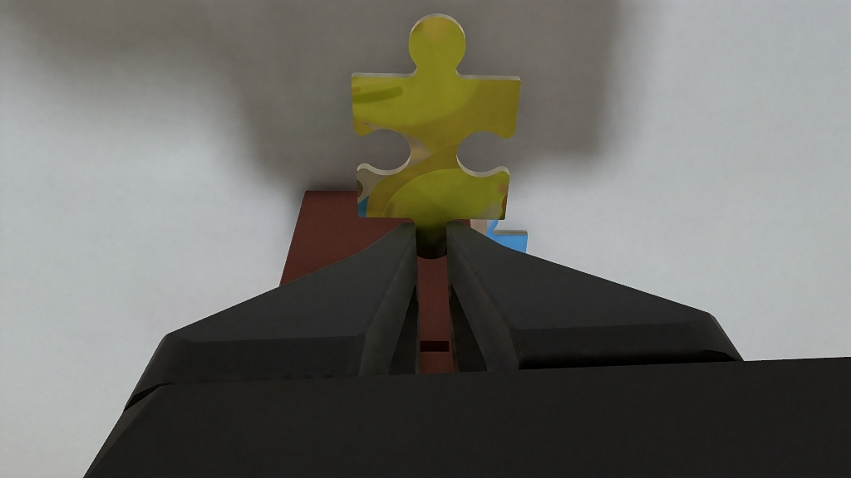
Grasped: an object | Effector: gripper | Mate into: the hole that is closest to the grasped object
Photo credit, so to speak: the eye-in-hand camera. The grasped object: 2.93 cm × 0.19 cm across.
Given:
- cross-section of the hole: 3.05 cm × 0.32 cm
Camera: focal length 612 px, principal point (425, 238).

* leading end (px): (430, 256)
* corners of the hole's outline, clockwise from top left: (312, 340), (449, 340), (449, 351), (310, 351)
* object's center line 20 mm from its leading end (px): (433, 174)
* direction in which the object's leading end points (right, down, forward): [-0.02, 0.81, 0.59]
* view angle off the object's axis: 52 deg
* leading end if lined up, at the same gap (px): (377, 278)
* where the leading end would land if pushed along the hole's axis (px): (428, 322)
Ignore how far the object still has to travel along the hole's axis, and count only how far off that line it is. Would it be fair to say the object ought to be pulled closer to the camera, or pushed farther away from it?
pulled
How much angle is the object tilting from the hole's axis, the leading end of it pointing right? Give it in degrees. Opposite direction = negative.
0
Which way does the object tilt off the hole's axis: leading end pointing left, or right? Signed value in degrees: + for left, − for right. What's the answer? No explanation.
0
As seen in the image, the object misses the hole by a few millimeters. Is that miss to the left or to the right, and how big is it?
To the right, 11.0 mm
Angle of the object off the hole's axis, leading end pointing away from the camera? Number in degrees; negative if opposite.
-1
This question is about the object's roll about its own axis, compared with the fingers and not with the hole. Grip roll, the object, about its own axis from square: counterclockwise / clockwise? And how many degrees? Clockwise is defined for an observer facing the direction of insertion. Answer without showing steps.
clockwise, 1 deg
